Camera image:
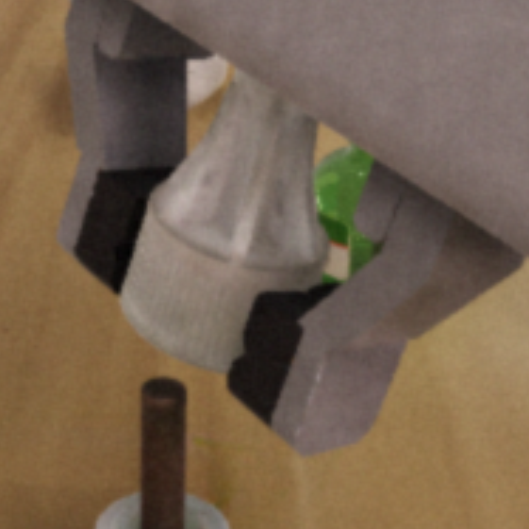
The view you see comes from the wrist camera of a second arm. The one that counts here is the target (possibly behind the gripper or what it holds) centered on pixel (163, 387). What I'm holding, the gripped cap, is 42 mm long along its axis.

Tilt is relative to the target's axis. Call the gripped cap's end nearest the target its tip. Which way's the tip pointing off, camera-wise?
Away from the camera.
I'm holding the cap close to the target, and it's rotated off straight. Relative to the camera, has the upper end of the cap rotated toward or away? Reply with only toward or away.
toward
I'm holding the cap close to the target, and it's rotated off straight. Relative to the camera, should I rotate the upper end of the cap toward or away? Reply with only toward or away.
away
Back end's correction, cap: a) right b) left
b
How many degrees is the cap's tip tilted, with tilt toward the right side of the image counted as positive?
-13.2°
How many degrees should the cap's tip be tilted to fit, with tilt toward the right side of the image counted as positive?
13.2°
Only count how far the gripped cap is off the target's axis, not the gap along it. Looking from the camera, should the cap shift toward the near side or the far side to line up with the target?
Near side
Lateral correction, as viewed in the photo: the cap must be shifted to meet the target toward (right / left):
Left
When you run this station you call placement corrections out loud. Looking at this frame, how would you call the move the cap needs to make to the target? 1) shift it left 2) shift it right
1
